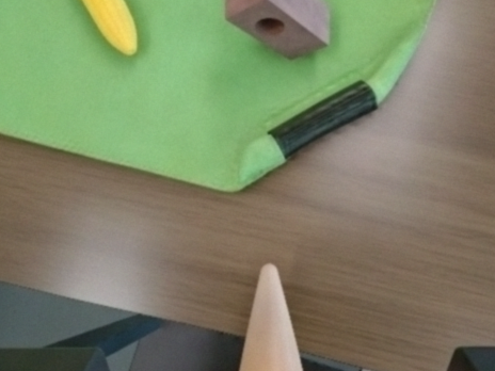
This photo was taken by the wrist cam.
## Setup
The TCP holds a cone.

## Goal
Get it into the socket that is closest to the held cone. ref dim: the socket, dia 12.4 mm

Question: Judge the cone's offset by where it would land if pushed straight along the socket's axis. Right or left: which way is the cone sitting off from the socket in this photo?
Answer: right

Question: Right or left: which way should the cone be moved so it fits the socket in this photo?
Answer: left

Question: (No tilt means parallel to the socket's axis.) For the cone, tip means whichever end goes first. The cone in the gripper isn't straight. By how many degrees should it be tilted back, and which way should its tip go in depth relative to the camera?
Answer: 13.2°, tip toward the camera

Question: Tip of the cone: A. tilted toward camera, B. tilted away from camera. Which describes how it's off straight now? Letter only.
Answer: B

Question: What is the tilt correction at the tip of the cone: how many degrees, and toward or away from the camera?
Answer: 13.2° toward the camera
